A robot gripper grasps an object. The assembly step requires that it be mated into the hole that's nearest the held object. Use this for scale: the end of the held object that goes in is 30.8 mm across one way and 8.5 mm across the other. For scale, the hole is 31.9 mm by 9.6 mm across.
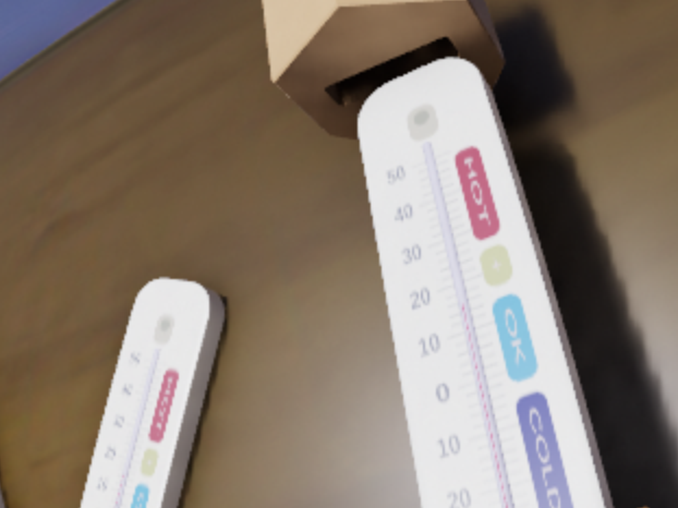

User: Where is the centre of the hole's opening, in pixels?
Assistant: (392, 72)
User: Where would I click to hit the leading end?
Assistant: (417, 81)
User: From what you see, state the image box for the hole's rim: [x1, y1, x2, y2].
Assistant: [322, 35, 461, 107]
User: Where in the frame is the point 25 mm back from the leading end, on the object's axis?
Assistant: (437, 164)
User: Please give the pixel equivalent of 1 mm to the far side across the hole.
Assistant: 2.6
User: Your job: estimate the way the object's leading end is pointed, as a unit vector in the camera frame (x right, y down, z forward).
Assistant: [-0.13, -0.76, 0.63]
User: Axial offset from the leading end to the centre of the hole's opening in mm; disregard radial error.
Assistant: 3 mm
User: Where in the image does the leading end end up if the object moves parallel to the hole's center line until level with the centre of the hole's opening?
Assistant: (414, 71)
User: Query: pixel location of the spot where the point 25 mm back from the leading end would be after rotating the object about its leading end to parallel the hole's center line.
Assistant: (439, 172)
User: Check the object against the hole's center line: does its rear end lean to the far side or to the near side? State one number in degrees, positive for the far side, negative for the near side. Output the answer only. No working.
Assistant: -7
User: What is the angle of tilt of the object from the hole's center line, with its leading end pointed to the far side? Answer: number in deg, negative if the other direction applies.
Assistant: 7
